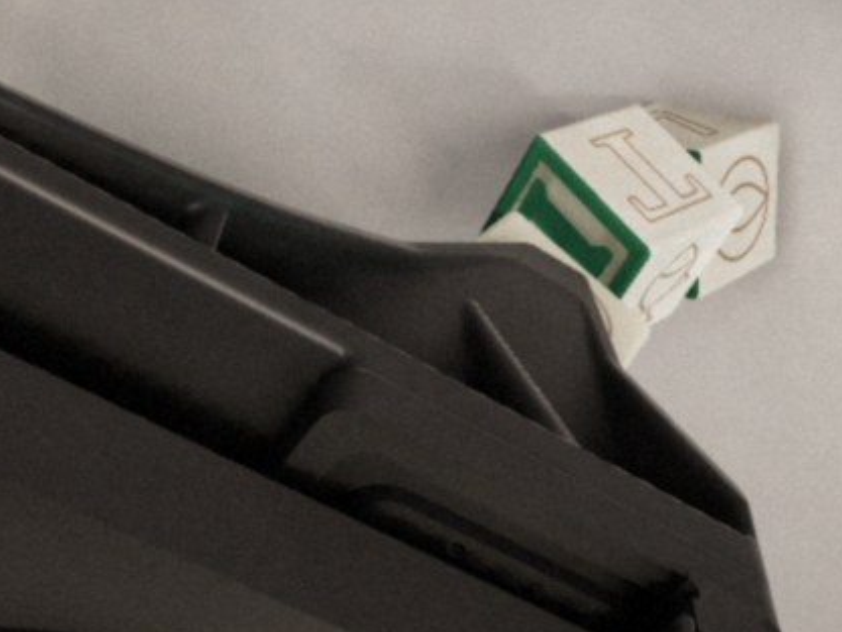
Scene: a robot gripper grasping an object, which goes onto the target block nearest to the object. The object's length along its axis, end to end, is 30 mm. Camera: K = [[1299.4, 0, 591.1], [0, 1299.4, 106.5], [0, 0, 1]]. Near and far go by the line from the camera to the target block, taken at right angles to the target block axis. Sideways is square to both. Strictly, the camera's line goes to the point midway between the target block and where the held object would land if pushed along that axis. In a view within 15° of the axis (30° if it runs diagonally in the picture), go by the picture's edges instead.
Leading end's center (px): (531, 329)
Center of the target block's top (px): (554, 251)
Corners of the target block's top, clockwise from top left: (535, 131), (653, 253), (573, 369), (466, 250)
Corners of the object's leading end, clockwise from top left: (515, 205), (655, 326), (547, 449), (414, 331)
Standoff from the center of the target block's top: 13 mm
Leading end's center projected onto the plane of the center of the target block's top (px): (580, 305)
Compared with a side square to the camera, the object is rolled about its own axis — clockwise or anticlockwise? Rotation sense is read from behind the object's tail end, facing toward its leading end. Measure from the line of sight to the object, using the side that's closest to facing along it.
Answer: Anticlockwise
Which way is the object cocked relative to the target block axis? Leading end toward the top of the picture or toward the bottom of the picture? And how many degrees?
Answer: 9° up
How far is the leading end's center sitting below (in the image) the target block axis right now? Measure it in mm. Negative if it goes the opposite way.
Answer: 10
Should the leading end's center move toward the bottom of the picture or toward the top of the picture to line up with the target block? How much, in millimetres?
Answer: 10 mm up
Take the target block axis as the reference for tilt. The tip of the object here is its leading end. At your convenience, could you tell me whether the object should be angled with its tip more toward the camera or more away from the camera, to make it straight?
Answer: Toward
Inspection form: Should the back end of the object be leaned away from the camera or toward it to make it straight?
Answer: The back end should be leaned 20° away from the camera.
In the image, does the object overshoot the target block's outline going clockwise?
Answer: Yes.
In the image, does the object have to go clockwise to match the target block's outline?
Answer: No.
